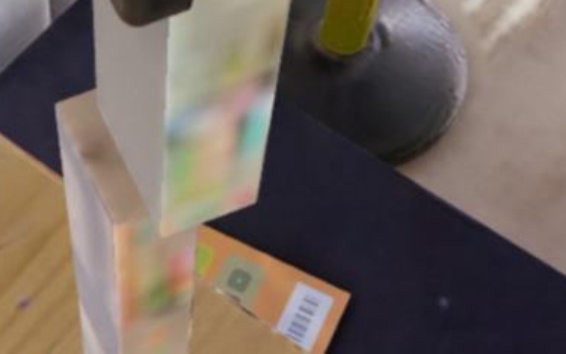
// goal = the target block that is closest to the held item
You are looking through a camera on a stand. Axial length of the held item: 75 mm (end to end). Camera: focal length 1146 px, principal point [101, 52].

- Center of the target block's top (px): [126, 145]
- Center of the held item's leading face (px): [174, 152]
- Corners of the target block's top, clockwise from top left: [52, 101], [137, 70], [204, 192], [114, 228]
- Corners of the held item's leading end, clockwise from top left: [95, 105], [185, 74], [258, 203], [162, 240]
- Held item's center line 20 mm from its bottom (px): [178, 73]
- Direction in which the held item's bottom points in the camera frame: [0.02, 0.60, 0.80]
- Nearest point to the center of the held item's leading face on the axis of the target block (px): [125, 111]
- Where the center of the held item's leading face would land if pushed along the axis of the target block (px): [173, 186]
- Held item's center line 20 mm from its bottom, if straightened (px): [177, 75]
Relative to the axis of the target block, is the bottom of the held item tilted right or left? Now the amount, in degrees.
0°
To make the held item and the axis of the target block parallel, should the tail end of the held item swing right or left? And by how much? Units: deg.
0°
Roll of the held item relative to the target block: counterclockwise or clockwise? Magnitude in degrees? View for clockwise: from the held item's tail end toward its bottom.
1° clockwise
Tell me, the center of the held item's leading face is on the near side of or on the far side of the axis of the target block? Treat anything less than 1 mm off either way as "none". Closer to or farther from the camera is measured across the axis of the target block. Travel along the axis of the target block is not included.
Near side
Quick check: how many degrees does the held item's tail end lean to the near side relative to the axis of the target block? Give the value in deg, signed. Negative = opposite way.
-1
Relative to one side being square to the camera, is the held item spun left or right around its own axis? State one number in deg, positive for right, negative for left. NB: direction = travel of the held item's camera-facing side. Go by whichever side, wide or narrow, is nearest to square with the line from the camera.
27
